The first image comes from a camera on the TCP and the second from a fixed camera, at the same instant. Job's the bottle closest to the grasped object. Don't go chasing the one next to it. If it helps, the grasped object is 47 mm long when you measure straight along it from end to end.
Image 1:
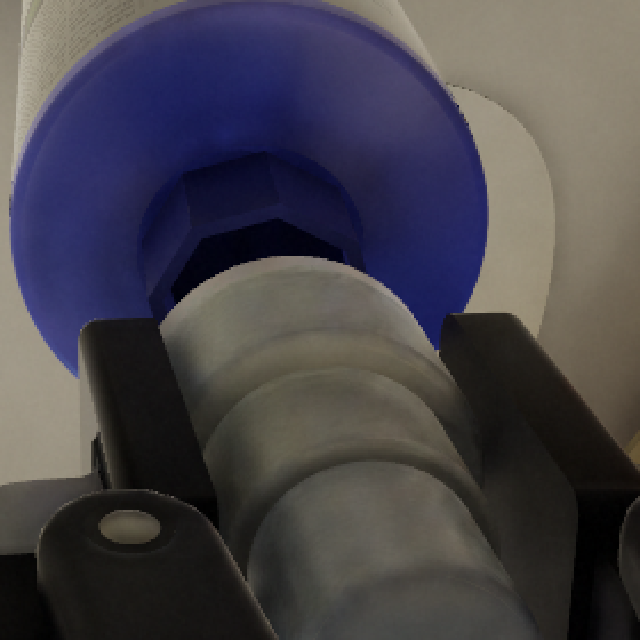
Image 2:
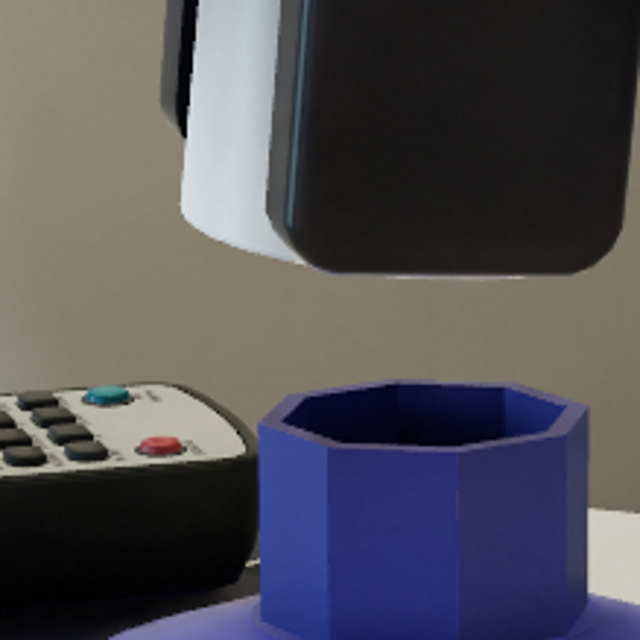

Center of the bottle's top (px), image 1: [263, 310]
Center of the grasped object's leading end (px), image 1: [283, 397]
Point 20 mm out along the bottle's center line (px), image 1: [286, 414]
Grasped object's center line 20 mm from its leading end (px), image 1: [329, 496]
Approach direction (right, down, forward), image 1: [0.05, -0.37, 0.93]
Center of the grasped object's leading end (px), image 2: [388, 230]
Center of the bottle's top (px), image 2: [424, 412]
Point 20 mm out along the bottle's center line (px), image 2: [418, 114]
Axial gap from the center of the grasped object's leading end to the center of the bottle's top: 12.6 mm
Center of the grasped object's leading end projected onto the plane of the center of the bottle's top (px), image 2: [391, 417]
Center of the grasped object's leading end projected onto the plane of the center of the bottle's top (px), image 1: [269, 332]
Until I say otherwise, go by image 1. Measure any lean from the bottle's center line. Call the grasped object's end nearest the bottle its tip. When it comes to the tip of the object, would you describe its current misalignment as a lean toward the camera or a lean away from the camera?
Away
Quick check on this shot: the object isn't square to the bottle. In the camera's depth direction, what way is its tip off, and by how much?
Away from the camera, 5°
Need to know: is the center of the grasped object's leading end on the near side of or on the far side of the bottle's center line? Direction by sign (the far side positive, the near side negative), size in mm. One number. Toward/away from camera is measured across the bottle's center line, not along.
2.5
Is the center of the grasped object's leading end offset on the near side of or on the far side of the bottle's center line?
Far side
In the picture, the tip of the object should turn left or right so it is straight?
right
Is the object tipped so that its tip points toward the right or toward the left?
Its tip points toward the left.
